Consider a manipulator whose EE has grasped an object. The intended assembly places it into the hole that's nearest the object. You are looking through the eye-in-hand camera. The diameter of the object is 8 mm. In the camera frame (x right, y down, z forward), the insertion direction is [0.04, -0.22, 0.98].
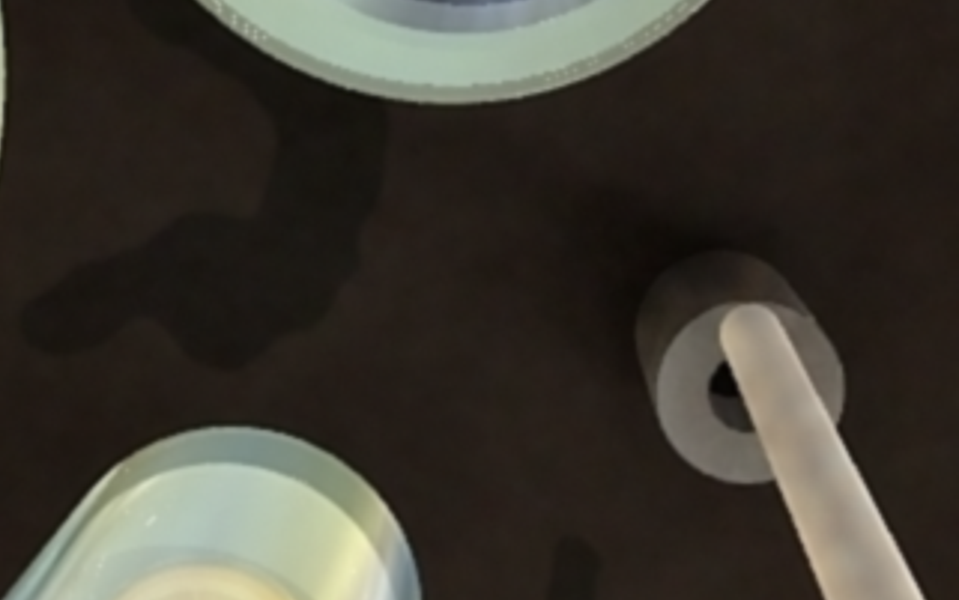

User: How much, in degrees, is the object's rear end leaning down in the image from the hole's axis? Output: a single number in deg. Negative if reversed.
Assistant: 3
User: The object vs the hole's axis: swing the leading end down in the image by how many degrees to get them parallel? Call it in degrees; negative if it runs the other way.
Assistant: 3
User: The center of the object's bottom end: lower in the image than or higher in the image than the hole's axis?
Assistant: higher
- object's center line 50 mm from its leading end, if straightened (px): (792,407)
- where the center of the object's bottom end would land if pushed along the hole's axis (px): (745,324)
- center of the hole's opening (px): (749,392)
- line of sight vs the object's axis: 14 degrees
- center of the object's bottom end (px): (750,333)
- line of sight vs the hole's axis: 12 degrees
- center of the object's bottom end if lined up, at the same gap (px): (754,402)
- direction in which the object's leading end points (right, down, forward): [0.03, -0.27, 0.96]
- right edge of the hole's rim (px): (791,392)
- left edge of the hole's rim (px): (707,391)
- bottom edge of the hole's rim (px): (748,433)
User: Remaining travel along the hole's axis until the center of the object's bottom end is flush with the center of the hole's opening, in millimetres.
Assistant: Hard to tell from nearly end-on: roughly 0 to 11 mm. A side view would settle it.
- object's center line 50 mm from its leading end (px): (795,431)
